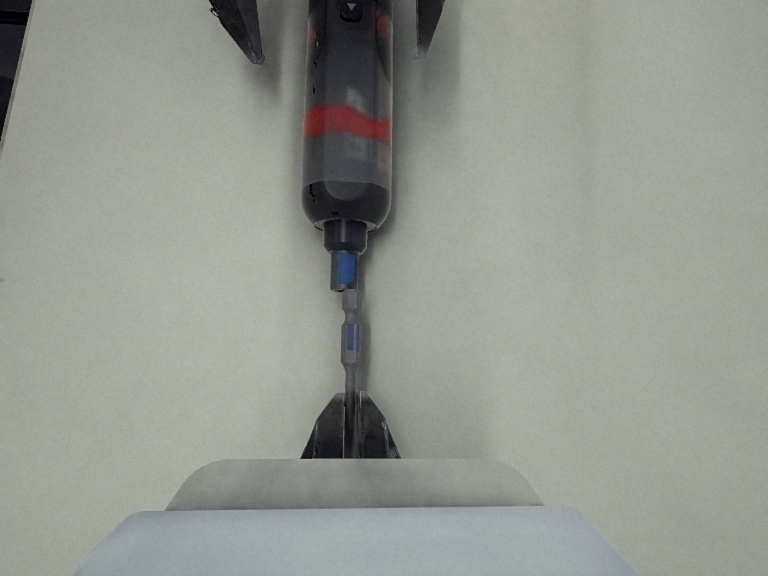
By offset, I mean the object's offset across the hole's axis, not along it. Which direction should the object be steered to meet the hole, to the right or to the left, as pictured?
It should be steered to the left.
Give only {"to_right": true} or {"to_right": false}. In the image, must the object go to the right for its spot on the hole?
{"to_right": false}
